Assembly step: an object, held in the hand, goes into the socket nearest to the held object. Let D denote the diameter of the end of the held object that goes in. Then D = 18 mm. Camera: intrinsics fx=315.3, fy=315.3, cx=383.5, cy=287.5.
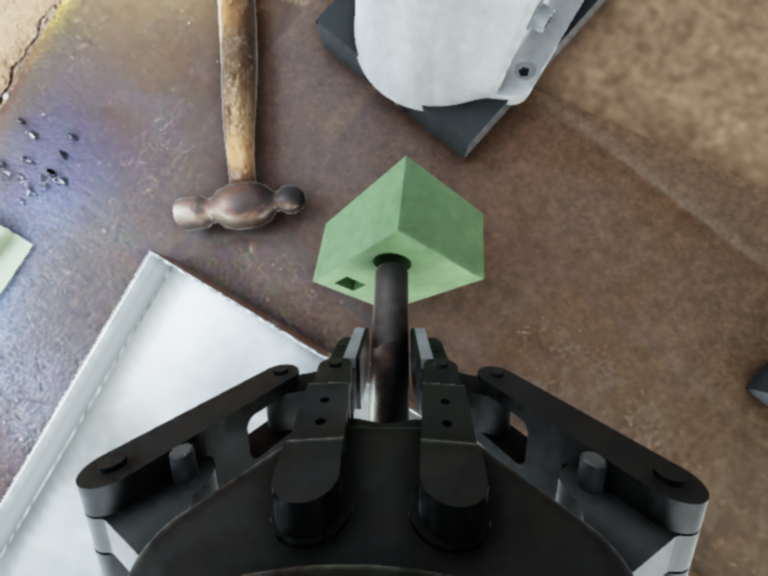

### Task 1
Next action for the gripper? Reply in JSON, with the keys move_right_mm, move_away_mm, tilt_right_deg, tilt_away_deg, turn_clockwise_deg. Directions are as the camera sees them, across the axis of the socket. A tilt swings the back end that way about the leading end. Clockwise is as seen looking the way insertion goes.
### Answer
{"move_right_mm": -0.1, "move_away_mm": -4.2, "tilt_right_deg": -5, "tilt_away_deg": -1, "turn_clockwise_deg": 0}

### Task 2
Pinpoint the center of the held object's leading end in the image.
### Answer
(391, 268)

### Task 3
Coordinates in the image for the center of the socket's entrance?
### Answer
(392, 263)

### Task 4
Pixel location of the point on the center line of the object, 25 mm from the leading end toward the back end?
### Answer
(390, 311)

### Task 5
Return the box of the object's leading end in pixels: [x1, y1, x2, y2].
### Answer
[376, 261, 406, 274]

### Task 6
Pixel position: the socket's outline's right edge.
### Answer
(411, 265)

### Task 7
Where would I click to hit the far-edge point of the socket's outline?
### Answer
(391, 272)

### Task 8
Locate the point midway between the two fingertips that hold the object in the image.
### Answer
(389, 352)

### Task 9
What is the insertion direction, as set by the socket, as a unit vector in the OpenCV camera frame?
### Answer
[0.11, -0.91, 0.41]

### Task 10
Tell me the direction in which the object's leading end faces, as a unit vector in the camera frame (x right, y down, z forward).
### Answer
[0.03, -0.92, 0.40]

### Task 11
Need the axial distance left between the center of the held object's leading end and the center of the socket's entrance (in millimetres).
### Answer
0.9

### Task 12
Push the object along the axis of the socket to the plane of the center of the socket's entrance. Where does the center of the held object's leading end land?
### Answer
(391, 266)
